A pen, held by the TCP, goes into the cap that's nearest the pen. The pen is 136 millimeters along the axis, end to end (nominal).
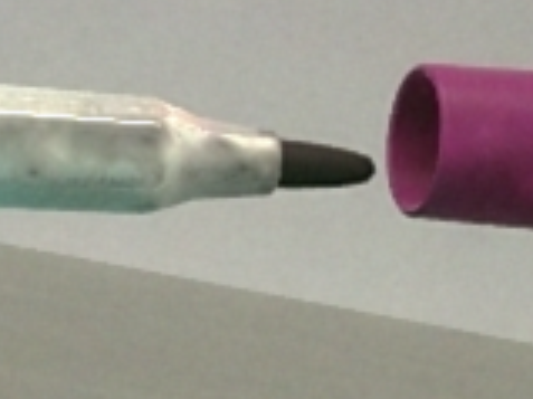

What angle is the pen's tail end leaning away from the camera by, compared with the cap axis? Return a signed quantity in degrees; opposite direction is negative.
3

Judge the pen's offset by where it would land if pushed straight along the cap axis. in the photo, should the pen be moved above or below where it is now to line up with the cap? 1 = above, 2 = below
1

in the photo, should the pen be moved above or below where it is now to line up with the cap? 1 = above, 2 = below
1

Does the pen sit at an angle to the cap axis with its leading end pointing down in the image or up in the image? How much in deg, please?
1° up

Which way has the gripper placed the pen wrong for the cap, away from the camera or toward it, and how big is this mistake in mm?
Toward the camera, 1.9 mm.

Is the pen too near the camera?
Yes

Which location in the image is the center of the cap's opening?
[413, 140]

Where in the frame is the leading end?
[374, 169]

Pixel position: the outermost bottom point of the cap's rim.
[408, 206]

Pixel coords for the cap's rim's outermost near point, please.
[438, 142]

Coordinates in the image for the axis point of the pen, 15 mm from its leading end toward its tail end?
[166, 157]

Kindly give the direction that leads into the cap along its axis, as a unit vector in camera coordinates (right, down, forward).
[0.93, 0.08, 0.36]

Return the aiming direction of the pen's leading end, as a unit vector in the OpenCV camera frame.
[0.95, 0.06, 0.31]

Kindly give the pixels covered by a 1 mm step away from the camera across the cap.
5.4

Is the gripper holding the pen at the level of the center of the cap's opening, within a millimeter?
no

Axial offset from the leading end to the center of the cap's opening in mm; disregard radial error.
3.5 mm

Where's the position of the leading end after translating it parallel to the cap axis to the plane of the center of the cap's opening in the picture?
[421, 173]
